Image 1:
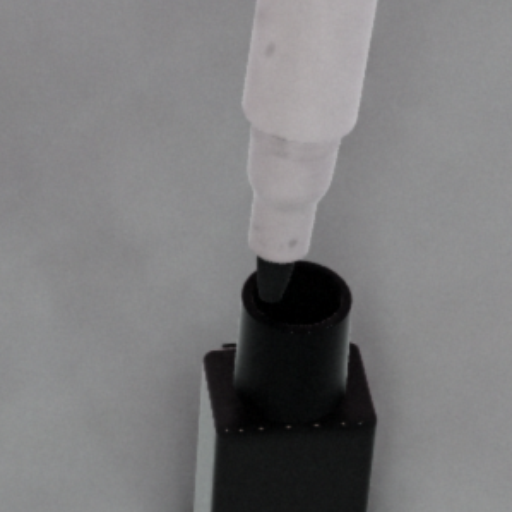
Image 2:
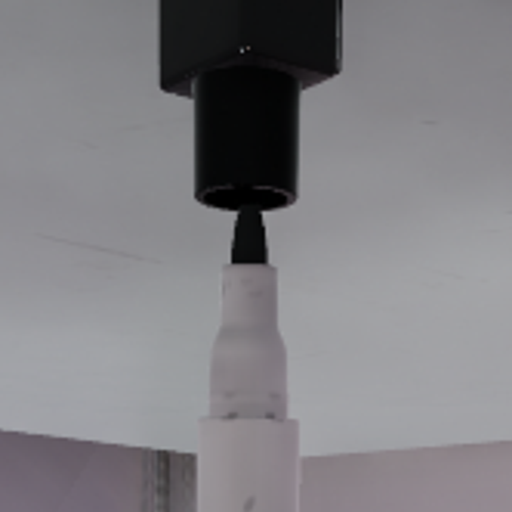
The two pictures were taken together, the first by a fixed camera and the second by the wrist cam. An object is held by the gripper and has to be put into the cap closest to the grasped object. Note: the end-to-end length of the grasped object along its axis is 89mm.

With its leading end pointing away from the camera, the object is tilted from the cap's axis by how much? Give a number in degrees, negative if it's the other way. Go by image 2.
-6

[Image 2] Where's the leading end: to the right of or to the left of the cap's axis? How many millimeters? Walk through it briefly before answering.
Leading end at (249, 203), cap at (246, 198)
Gap along the axis ≈ 1.2 mm
Pushed straight in, it lands at (249, 189)
Its miss has a component of 3.7 px to the right
Scale that way ≈ 11.49 px/mm
Offset = 3.7 / 11.49 = 0.3 mm
So: right, 0.3 mm

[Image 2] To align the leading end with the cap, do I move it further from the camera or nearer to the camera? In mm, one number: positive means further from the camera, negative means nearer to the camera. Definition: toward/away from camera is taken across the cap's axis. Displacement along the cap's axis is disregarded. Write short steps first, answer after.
Image 2: leading end at (249, 203), cap at (246, 198)
Image 1: leading end at (269, 298), cap at (296, 295)
Let g be the gap along the axis, d the offset away from image 2's camera, and s the offset to the right in image 2
s ≈ 0.3 mm
In image 2 it looks 0.4 mm out along the axis: 0.97 g + 0.25 d = 0.4
In image 1 it looks -2.2 mm across the axis (right is positive): 0.66 d - 0.75 s = -2.2
Solving: g = 1.2 mm, d = -3.0 mm
So: 3.0
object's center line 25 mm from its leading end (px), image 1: (310, 38)
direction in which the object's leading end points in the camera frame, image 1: [-0.14, 0.87, 0.48]
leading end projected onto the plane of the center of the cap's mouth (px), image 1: (269, 308)
